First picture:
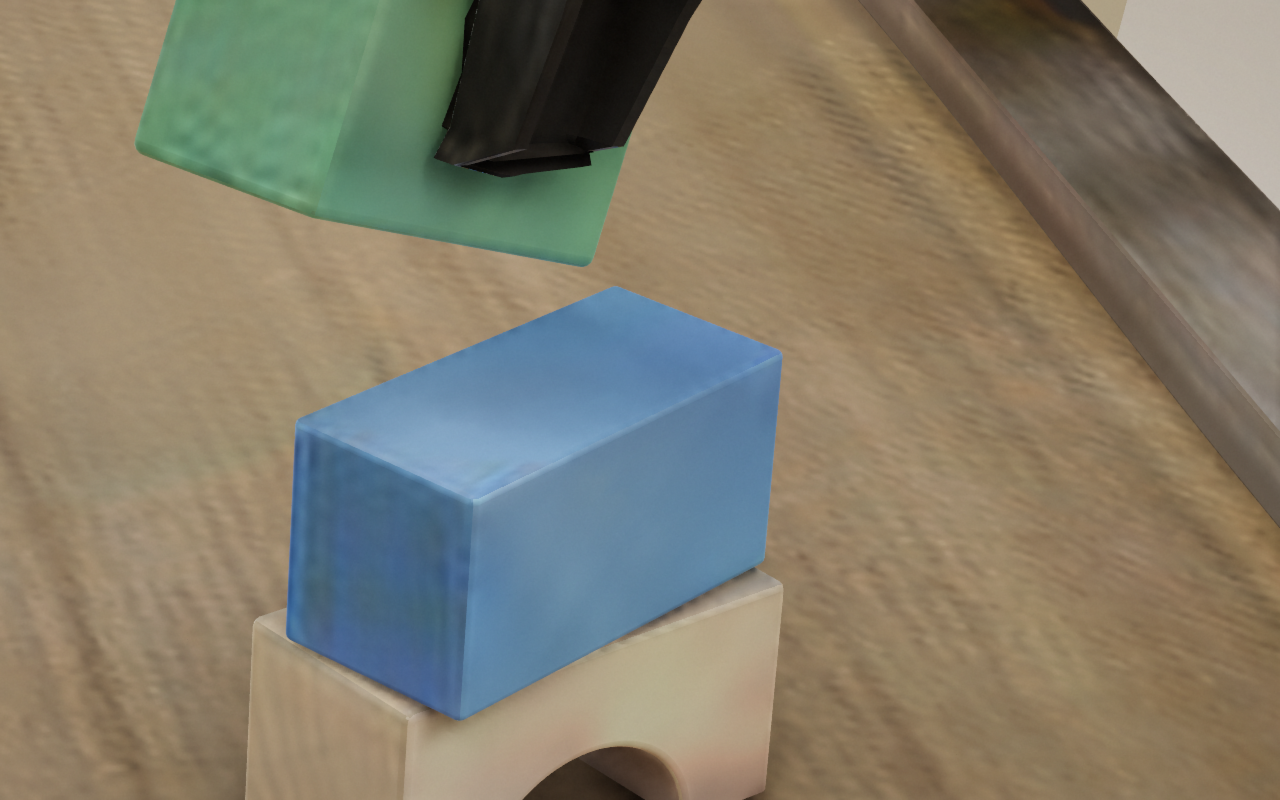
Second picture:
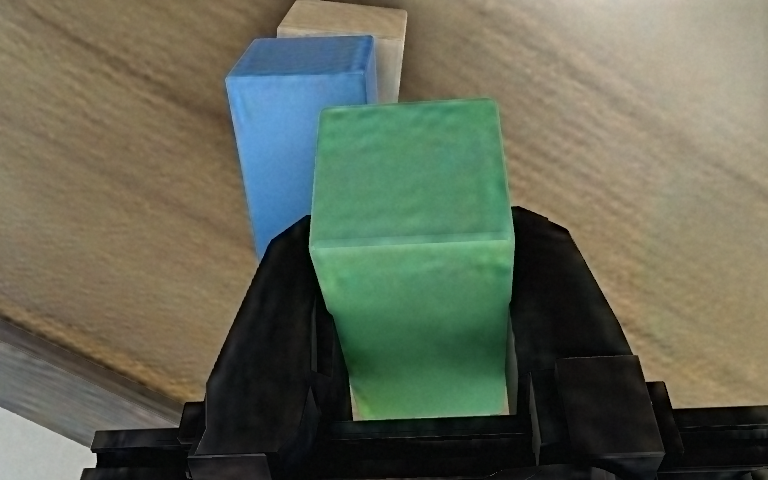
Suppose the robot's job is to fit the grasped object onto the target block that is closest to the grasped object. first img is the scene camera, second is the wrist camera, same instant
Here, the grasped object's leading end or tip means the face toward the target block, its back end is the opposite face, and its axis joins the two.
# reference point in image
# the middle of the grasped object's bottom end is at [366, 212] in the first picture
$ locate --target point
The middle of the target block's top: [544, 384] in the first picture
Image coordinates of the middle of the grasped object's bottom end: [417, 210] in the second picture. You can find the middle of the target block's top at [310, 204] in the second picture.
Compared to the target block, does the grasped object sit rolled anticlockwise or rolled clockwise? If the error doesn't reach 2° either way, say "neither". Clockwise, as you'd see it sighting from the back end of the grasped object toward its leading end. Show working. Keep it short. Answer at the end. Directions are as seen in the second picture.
Across its leading end, its midline runs from [342, 215] to [494, 206]
Matched to the target block, that would run from [342, 214] to [494, 206]
So it's rolled about 1° anticlockwise
Answer: neither
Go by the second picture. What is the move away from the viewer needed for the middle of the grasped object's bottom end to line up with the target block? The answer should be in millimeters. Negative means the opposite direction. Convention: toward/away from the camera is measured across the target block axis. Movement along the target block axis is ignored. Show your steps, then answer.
The second picture: leading end at [417, 210], target block at [310, 204]
The first picture: leading end at [366, 212], target block at [544, 384]
Let g be the gap along the axis, d the offset away from the second picture's camera, and s the offset to the right in the second picture
s ≈ 21.7 mm
In the second picture it looks -4.9 mm out along the axis: 0.48 g + 0.87 d - 0.12 s = -4.9
In the first picture it looks 18.8 mm out along the axis: 0.91 g + 0.26 d + 0.33 s = 18.8
Solving: g = 16.1 mm, d = -11.5 mm
Answer: 11.5
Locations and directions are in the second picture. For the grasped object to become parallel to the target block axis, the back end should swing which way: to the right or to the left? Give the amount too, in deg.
left, 7°
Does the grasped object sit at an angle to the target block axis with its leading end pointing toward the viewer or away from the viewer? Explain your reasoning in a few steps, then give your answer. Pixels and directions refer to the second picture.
Leading end at [417, 210]
20 mm back along its center line: [420, 298]
If it were straight, that would be at [416, 265]
The difference has a component of 36.7 px away from the viewer
At about 4.9 px/mm, that's 36.7 / 4.9 = 7.5 mm
Its back end leans asin(7.5 / 20) = 22° that way, so its leading end points toward the viewer
Answer: toward
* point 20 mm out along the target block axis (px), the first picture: [555, 228]
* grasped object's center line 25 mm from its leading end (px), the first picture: [427, 9]
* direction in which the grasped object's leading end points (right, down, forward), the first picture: [-0.29, 0.95, 0.10]
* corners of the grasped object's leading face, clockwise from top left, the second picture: [317, 104], [497, 90], [492, 290], [360, 297]
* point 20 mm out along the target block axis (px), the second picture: [296, 252]
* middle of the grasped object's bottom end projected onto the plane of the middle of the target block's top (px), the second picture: [419, 175]
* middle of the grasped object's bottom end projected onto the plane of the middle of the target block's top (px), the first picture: [359, 335]
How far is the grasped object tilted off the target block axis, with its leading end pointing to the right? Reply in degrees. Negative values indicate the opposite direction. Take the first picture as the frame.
-13
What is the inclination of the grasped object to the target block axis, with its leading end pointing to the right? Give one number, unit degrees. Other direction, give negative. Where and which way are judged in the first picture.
-13
